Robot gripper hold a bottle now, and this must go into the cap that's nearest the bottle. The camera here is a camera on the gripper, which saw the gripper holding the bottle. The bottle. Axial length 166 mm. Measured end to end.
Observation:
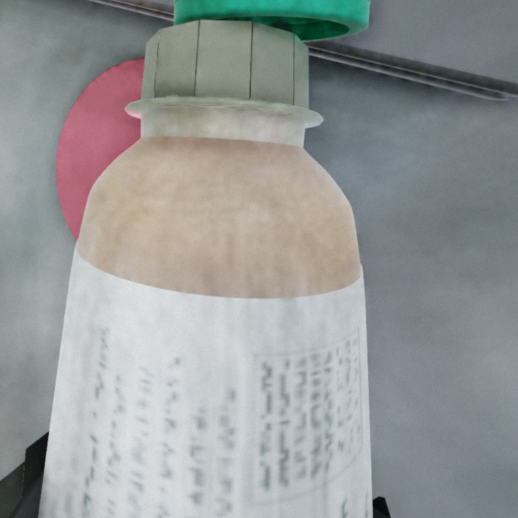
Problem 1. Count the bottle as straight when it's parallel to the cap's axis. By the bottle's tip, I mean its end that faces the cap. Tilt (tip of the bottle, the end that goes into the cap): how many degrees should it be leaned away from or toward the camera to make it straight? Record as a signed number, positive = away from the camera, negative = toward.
-14°
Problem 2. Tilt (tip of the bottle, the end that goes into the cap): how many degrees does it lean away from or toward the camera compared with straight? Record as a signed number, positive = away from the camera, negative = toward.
14°
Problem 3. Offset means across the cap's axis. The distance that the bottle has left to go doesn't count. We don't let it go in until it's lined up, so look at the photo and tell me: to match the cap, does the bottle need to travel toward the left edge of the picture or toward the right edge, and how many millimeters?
Toward the right edge, 8.5 mm
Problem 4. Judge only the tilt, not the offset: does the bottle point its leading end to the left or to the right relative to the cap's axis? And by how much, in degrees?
0 degrees
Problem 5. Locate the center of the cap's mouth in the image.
(265, 31)
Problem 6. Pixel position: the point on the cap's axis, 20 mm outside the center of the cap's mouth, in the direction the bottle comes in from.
(261, 121)
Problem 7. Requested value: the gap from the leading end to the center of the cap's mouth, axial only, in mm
5.0 mm
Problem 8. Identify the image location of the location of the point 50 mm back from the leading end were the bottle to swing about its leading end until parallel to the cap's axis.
(217, 270)
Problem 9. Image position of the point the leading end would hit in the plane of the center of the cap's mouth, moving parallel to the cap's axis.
(226, 30)
